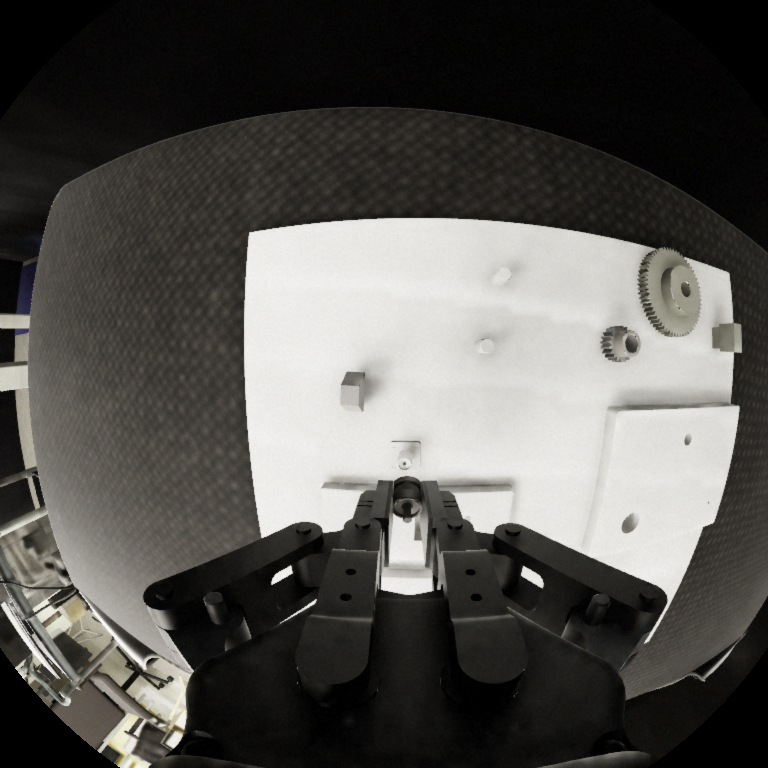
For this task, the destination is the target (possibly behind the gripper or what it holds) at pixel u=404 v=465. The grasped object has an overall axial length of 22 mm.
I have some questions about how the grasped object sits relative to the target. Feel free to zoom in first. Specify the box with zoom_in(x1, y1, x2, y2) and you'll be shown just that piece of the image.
zoom_in(350, 430, 450, 530)
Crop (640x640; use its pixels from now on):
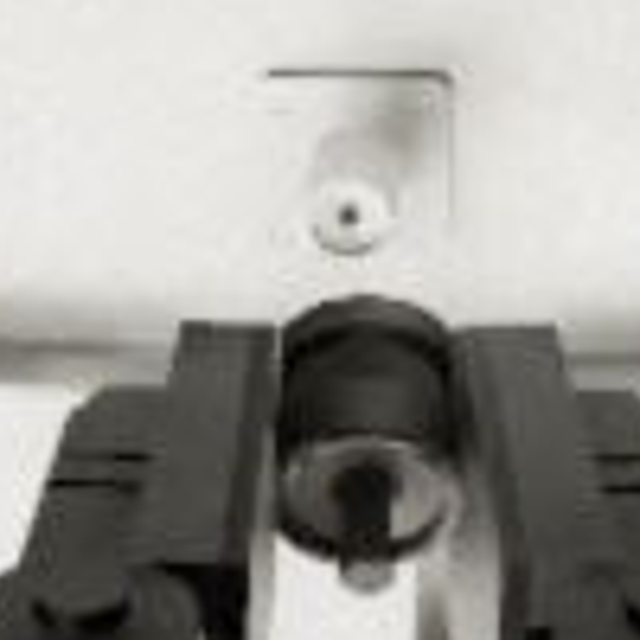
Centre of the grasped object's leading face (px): (364,367)
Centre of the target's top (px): (348,224)
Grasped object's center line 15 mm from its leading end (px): (365,506)
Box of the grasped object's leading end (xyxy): [264, 290, 464, 440]
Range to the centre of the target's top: 17.4 cm
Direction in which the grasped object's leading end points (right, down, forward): [0.05, -0.36, 0.93]
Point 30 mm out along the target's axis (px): (335,369)
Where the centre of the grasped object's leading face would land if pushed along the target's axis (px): (370,254)

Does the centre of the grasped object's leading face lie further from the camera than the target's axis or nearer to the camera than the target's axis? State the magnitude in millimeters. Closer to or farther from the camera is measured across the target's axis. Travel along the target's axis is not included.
3 mm further

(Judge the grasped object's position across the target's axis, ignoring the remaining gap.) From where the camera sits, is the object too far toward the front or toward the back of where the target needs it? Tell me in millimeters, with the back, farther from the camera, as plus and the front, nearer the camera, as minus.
+3 mm

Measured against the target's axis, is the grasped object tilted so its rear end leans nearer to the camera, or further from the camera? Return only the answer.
Further

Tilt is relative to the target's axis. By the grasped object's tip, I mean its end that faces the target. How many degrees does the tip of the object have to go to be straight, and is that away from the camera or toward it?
16°, away from the camera

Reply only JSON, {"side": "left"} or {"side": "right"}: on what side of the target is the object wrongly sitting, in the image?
{"side": "right"}

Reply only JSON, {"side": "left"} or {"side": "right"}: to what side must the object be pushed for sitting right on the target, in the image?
{"side": "left"}

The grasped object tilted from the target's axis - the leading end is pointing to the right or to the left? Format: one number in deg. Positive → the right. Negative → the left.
-3
